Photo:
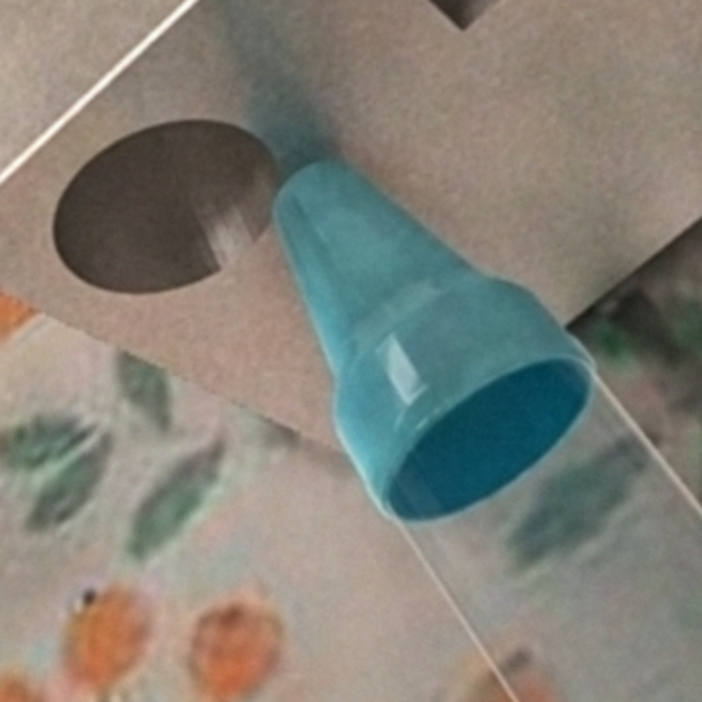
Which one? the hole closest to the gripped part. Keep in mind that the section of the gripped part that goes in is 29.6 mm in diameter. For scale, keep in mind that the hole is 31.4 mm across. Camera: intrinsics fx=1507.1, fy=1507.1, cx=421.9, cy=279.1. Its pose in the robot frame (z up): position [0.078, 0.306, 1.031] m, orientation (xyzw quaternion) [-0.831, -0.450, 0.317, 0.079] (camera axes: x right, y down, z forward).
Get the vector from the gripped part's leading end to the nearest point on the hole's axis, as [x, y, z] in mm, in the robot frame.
[0.0, -16.2, 9.4]
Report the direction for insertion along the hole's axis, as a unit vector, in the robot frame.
[-1.00, 0.00, 0.00]
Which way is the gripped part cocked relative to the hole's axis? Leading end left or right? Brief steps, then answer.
Leading end at [310, 190]
50 mm back along its center line: [511, 469]
If it were straight, that would be at [461, 475]
The difference has a component of 50.8 px right
At about 8.48 px/mm, that's 50.8 / 8.48 = 6.0 mm
Its tail end leans asin(6.0 / 50) = 7° that way, so its leading end points left
=> Left
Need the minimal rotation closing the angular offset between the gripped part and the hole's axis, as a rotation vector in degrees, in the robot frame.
[0, -8, -5]
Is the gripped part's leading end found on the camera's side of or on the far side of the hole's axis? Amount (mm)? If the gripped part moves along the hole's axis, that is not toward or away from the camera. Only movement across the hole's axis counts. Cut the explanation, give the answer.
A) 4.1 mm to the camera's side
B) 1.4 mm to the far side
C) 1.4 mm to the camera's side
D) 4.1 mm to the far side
D
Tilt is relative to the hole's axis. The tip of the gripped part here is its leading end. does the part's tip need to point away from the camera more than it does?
yes
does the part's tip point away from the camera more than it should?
no
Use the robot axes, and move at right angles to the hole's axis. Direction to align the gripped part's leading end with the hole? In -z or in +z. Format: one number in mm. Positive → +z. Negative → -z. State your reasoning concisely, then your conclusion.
Move right ≈ -18.3 mm, along [0.00, 0.96, -0.30]
Move away from the camera ≈ -4.1 mm, along [0.00, -0.30, -0.96]
z: -18.3 × -0.3 + -4.1 × -0.96 = 9.4 mm
=> 9.4
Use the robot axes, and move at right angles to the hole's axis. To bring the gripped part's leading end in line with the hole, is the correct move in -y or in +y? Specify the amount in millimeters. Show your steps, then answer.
Move right ≈ -18.3 mm, along [0.00, 0.96, -0.30]
Move away from the camera ≈ -4.1 mm, along [0.00, -0.30, -0.96]
y: -18.3 × 0.96 + -4.1 × -0.3 = -16.3 mm
=> 16.3 mm -y
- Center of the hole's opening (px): [169, 211]
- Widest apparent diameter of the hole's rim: 236 px
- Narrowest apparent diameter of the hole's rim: 161 px
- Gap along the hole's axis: 3.7 mm
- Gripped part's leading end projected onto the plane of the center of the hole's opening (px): [301, 172]
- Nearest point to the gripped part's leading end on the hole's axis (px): [178, 229]
